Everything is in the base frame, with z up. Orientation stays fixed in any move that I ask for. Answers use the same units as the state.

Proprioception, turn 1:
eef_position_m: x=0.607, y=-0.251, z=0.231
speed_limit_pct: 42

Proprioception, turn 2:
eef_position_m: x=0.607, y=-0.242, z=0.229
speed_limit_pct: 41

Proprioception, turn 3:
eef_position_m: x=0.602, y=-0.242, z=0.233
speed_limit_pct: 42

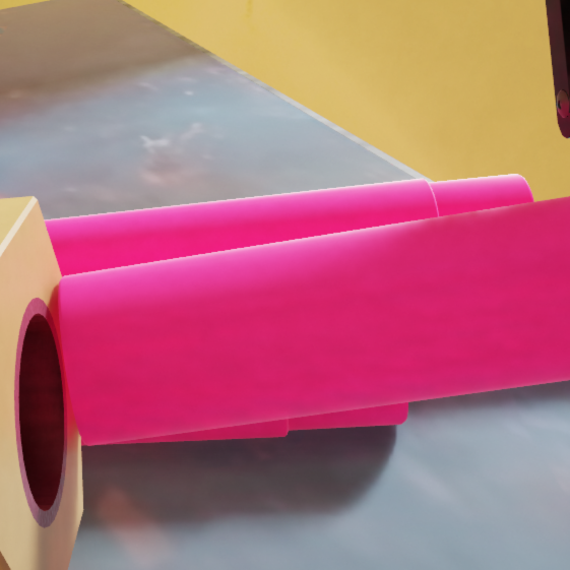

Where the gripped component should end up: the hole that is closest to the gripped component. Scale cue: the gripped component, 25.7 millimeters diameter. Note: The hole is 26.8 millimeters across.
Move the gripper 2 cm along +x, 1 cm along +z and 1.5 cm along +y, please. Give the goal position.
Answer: x=0.622, y=-0.227, z=0.243
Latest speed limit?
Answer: 42%
